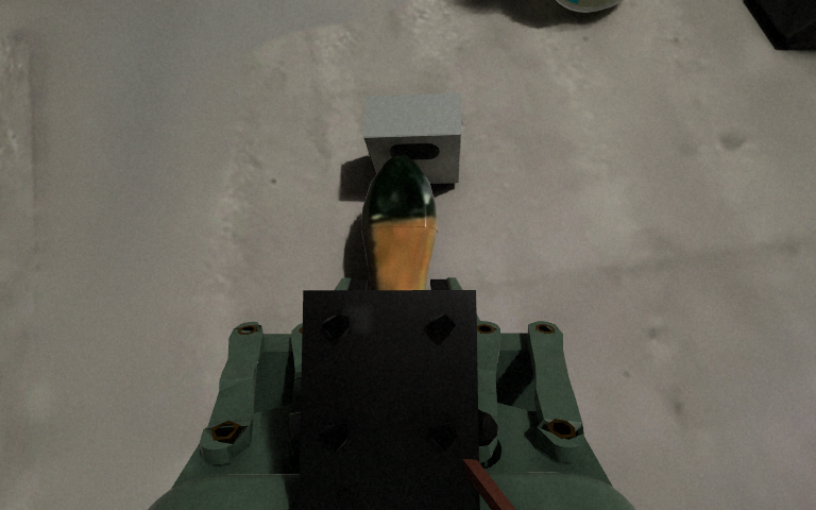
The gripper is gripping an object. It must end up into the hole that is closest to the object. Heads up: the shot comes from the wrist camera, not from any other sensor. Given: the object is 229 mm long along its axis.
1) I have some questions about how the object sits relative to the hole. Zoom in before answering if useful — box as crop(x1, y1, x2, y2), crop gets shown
crop(320, 140, 530, 350)
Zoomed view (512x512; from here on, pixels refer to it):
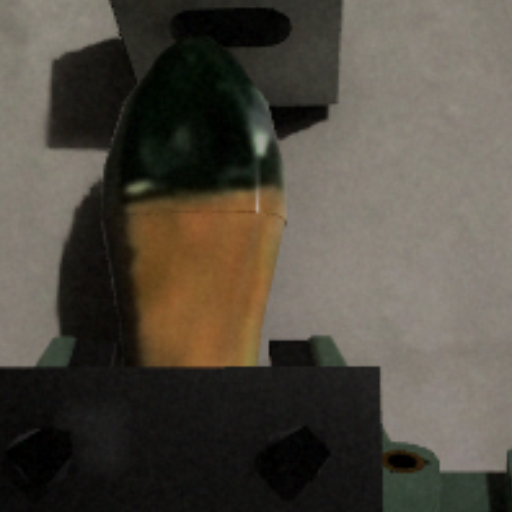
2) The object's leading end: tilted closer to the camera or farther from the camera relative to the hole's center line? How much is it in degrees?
3° closer
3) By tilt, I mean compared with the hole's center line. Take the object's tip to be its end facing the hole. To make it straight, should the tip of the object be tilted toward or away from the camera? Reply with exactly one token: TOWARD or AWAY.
AWAY
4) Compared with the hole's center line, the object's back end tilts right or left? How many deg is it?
1° right
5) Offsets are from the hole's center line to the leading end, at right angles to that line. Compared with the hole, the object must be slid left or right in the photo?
Right
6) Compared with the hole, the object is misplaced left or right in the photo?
Left
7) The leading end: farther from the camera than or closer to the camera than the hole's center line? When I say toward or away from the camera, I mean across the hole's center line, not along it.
Farther
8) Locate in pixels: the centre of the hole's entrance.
[229, 28]
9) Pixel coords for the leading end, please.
[197, 36]
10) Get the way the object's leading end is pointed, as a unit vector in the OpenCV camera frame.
[0.02, -0.97, 0.25]
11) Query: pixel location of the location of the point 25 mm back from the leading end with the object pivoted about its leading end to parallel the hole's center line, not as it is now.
[193, 145]
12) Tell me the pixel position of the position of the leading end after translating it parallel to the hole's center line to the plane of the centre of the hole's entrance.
[197, 31]
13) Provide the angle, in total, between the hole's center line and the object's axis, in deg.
3
